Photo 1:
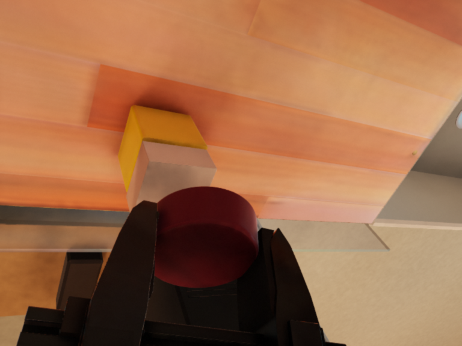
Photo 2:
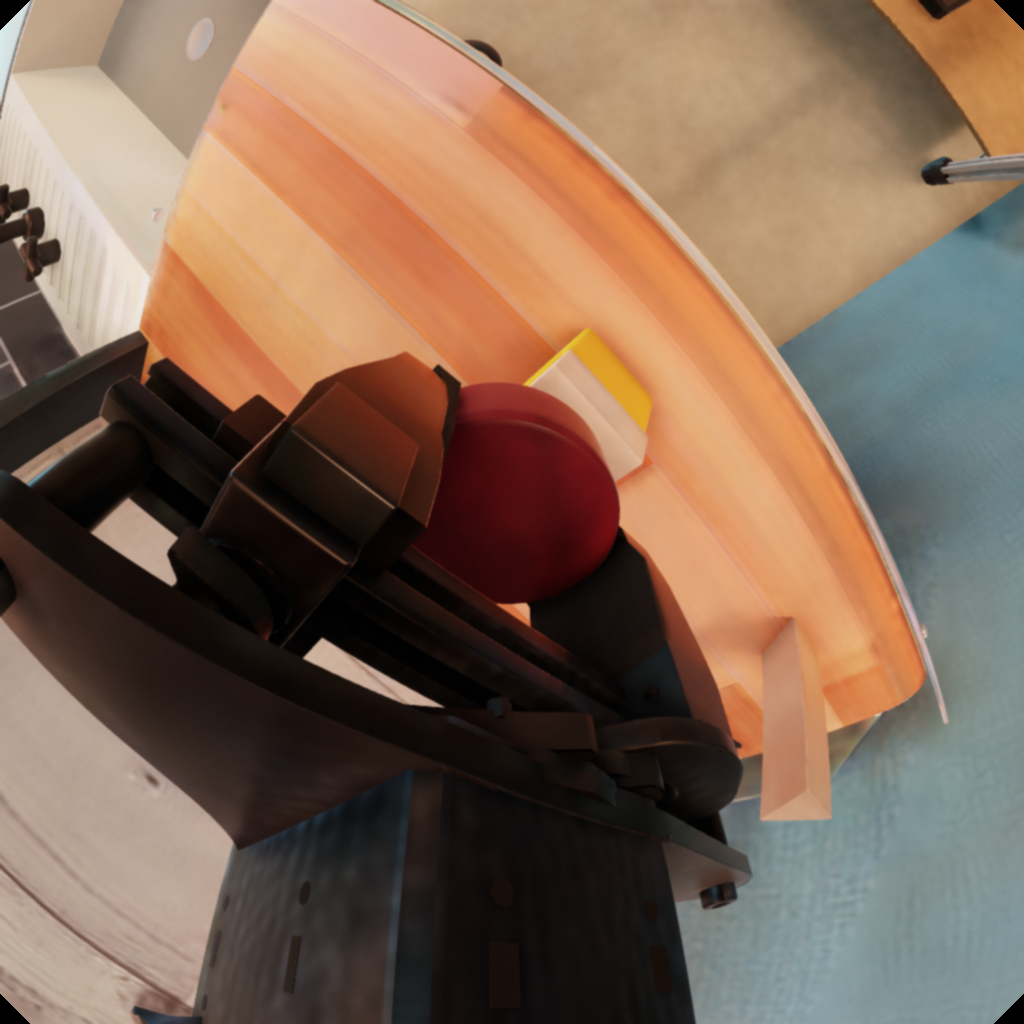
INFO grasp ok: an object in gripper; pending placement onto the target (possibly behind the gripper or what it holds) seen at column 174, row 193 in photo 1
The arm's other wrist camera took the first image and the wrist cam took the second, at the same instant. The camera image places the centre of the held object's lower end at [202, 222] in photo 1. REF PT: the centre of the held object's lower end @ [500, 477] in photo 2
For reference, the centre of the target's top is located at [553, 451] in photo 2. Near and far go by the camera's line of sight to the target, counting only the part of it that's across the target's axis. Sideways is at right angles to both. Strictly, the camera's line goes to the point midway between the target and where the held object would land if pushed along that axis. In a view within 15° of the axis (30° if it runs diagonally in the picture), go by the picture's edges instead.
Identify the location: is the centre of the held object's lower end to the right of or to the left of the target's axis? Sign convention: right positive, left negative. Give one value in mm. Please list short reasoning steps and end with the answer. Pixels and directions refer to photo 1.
Leading end at [202, 222], target at [174, 193]
Gap along the axis ≈ 19.0 mm
Pushed straight on, it lands at [189, 190]
Its miss has a component of 14.9 px right
Scale that way ≈ 2.46 px/mm
Offset = 14.9 / 2.46 = 6.1 mm
Final answer: 6.1

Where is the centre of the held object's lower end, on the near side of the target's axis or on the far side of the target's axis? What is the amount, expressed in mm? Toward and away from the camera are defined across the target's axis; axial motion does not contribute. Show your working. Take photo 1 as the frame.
Photo 1: leading end at [202, 222], target at [174, 193]
Photo 2: leading end at [500, 477], target at [553, 451]
Let g be the gap along the axis, d the offset away from photo 1's camera, and s the offset to the right in photo 1
s ≈ 6.1 mm
In photo 1 it looks 13.8 mm out along the axis: 0.67 g + 0.74 d - 0.02 s = 13.8
In photo 2 it looks 9.7 mm out along the axis: 0.51 g - 0.83 d + 0.24 s = 9.7
Solving: g = 18.9 mm, d = 1.7 mm
Final answer: Far side, 1.7 mm

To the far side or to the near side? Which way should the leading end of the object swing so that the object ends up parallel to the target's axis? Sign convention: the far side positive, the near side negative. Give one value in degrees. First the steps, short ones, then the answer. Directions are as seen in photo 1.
Leading end at [202, 222]
10 mm back along its center line: [203, 243]
If it were straight, that would be at [210, 241]
The difference has a component of 0.4 px to the far side
At about 1.79 px/mm, that's 0.4 / 1.79 = 0.2 mm
Its tail end leans asin(0.2 / 10) = 1° that way, so its leading end points to the near side
Final answer: 1

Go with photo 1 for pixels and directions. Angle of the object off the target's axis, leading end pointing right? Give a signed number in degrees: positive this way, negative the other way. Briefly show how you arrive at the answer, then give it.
Leading end at [202, 222]
10 mm back along its center line: [203, 243]
If it were straight, that would be at [210, 241]
The difference has a component of 8.0 px left
At about 2.81 px/mm, that's 8.0 / 2.81 = 2.8 mm
Its tail end leans asin(2.8 / 10) = 16° that way, so its leading end points right
Final answer: 16
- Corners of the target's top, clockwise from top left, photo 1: [148, 160], [218, 168], [195, 221], [130, 219]
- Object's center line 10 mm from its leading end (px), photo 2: [496, 506]
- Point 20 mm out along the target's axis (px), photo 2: [526, 496]
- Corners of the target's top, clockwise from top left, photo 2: [470, 441], [554, 363], [644, 464], [552, 525]
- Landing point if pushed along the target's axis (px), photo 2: [529, 437]

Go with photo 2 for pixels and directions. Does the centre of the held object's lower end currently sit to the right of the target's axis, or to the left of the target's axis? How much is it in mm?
Left, 6.3 mm

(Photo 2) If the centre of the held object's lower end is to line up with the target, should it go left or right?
Right
